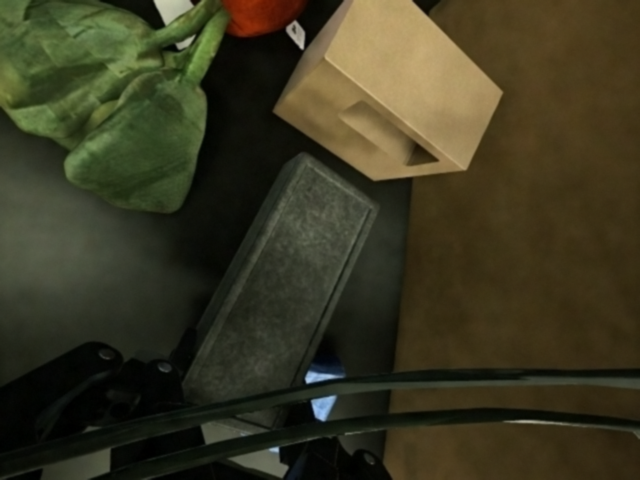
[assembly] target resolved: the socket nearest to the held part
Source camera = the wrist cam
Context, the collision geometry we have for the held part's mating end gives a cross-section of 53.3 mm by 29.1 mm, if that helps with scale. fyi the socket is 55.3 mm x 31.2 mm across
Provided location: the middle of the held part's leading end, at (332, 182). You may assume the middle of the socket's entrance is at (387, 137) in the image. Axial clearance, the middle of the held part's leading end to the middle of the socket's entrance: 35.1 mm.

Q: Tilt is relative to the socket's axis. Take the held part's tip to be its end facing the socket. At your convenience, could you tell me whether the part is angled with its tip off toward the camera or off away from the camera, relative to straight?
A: Away

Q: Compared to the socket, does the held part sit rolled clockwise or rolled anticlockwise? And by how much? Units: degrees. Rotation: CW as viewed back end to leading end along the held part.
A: 0.4° clockwise

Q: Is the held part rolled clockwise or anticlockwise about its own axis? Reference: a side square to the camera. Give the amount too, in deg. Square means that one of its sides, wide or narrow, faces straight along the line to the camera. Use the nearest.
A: 20.3° clockwise

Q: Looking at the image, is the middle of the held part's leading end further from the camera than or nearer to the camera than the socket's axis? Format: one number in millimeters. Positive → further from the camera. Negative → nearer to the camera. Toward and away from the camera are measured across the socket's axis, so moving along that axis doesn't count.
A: 4

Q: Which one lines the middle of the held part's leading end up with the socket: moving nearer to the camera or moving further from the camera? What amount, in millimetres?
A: 4 mm nearer

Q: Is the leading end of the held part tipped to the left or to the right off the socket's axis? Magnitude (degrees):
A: 1.4° left

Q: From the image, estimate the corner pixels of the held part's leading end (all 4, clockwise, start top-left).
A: (284, 162), (304, 149), (382, 203), (354, 209)

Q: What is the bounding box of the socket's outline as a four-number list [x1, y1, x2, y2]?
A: [335, 99, 441, 167]

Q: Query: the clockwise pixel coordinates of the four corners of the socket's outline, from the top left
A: (335, 115), (362, 99), (441, 161), (405, 167)

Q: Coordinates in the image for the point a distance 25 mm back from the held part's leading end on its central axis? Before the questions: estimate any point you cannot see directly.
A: (313, 222)

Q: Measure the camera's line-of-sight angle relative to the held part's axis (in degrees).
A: 67.3

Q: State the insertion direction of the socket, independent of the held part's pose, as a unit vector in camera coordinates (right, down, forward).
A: [0.45, -0.89, 0.08]

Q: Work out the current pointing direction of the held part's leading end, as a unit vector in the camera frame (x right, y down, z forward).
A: [0.42, -0.88, 0.23]

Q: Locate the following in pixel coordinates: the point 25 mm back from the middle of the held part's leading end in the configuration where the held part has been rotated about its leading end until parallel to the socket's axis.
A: (312, 222)

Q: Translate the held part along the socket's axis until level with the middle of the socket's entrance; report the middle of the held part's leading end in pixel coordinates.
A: (360, 128)
